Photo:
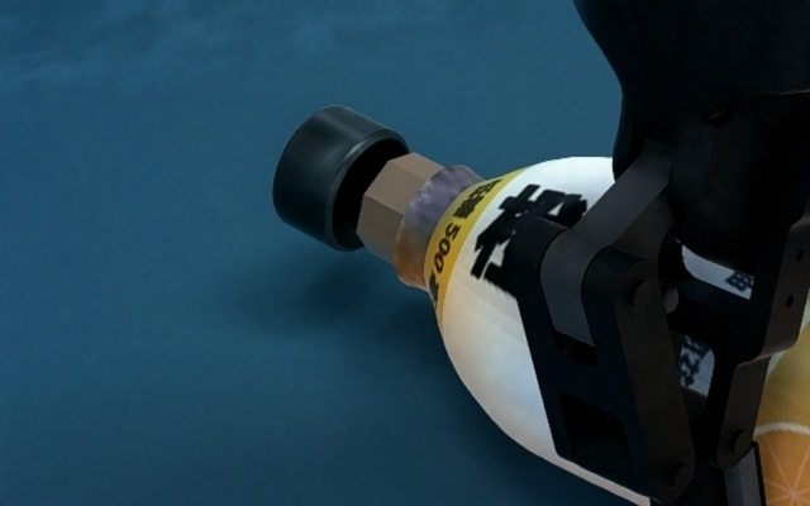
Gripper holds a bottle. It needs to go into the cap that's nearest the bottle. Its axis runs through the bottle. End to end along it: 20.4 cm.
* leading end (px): (391, 202)
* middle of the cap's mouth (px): (370, 193)
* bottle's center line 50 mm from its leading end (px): (569, 294)
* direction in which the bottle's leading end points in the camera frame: [-0.76, -0.40, 0.50]
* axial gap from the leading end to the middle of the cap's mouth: 5 mm
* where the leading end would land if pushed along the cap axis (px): (375, 194)
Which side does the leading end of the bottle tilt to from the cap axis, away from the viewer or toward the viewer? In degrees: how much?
0 deg
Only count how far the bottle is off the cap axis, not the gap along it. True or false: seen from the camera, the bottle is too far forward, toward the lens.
False
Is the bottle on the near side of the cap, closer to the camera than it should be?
No
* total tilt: 0 deg
